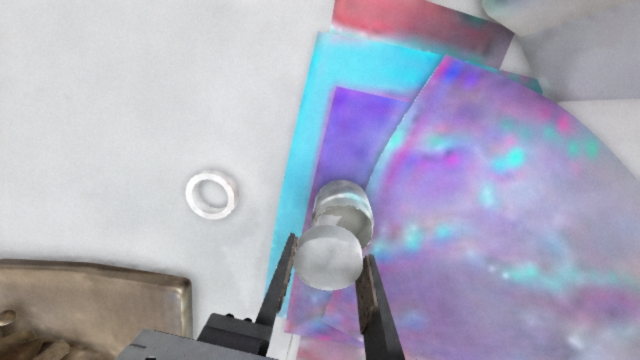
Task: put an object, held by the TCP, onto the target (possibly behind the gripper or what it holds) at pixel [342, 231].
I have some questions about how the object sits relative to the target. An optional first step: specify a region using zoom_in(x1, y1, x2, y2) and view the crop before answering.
zoom_in(270, 150, 430, 310)
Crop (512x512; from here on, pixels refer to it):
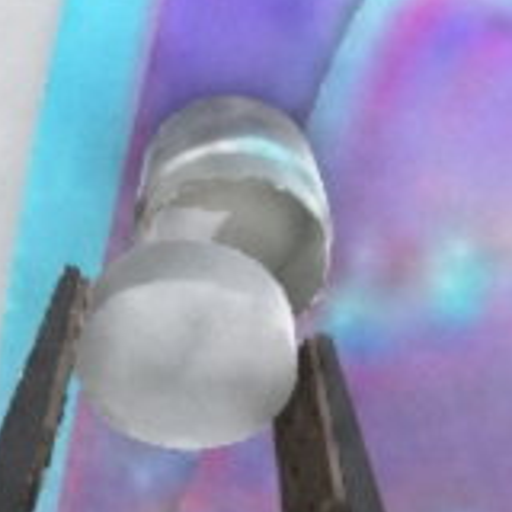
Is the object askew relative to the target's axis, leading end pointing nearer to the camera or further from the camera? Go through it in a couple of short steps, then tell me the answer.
If it were straight, the object would be seen about 33° from end-on
It's seen about 42° from end-on
Its tail end leans 42 - 33 = 9° further from the camera, so its leading end points nearer to the camera
Answer: nearer
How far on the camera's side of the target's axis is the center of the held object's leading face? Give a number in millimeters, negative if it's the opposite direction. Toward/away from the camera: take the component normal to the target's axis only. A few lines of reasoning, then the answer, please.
Leading end at [186, 323], target at [233, 260]
Gap along the axis ≈ 6.1 mm
Pushed straight on, it lands at [187, 308]
Its miss has a component of 49.3 px further from the camera
Scale that way ≈ 3.67 px/mm
Offset = 49.3 / 3.67 = 13.4 mm
Answer: -13.4
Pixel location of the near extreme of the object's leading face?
[184, 236]
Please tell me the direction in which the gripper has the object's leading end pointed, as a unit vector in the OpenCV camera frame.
[0.07, -0.44, 0.90]
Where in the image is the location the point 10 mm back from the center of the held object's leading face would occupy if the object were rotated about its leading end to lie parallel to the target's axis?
[185, 348]
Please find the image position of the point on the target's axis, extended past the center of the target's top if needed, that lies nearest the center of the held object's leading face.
[233, 273]
